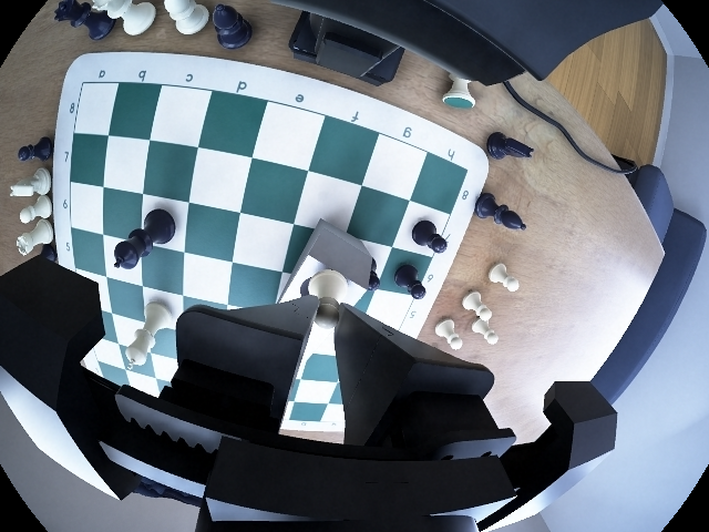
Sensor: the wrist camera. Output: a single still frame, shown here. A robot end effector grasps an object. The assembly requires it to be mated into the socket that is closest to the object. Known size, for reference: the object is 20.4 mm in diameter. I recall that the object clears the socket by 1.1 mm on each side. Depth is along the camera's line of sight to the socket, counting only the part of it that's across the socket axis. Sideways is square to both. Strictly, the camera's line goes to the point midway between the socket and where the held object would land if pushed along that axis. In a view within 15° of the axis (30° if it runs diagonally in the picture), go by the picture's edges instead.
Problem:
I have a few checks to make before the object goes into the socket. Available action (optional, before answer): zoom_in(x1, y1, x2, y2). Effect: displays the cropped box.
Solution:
zoom_in(250, 230, 380, 360)
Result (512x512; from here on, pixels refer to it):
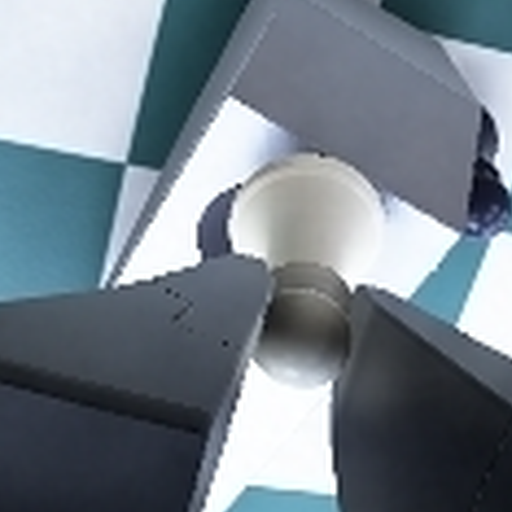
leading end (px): [307, 218]
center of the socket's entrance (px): [272, 249]
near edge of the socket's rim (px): [295, 188]
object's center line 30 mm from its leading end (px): [300, 358]
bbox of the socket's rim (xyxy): [196, 181, 351, 311]
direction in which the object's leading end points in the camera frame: [-0.05, -0.46, 0.89]
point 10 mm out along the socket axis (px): [255, 292]
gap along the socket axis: 3.2 mm
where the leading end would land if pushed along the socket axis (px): [312, 205]
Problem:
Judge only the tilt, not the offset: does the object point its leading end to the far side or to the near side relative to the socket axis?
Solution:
far side
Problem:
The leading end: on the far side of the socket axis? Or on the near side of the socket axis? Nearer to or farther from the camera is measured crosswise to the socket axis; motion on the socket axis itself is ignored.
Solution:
near side
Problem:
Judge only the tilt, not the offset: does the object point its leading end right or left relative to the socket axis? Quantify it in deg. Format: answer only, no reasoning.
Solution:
left, 9 deg
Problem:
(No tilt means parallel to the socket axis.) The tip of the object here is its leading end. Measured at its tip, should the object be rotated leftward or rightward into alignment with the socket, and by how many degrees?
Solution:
Rightward, 9°
